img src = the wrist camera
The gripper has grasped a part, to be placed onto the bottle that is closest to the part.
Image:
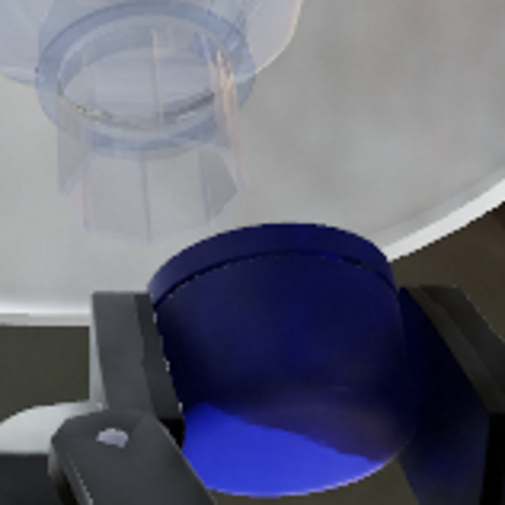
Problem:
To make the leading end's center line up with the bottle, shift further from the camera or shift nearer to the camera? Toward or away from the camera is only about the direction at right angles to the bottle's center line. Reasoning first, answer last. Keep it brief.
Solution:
Leading end at (267, 295), bottle at (154, 193)
Gap along the axis ≈ 19.9 mm
Pushed straight on, it lands at (250, 171)
Its miss has a component of 11.0 px nearer to the camera
Scale that way ≈ 4.37 px/mm
Offset = 11.0 / 4.37 = 2.5 mm
=> Further
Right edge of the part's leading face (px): (393, 281)
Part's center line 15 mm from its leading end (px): (282, 399)
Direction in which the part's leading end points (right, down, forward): [-0.03, -0.83, 0.56]
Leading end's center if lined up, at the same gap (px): (164, 316)
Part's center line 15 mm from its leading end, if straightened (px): (281, 399)
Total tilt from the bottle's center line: 1 degree
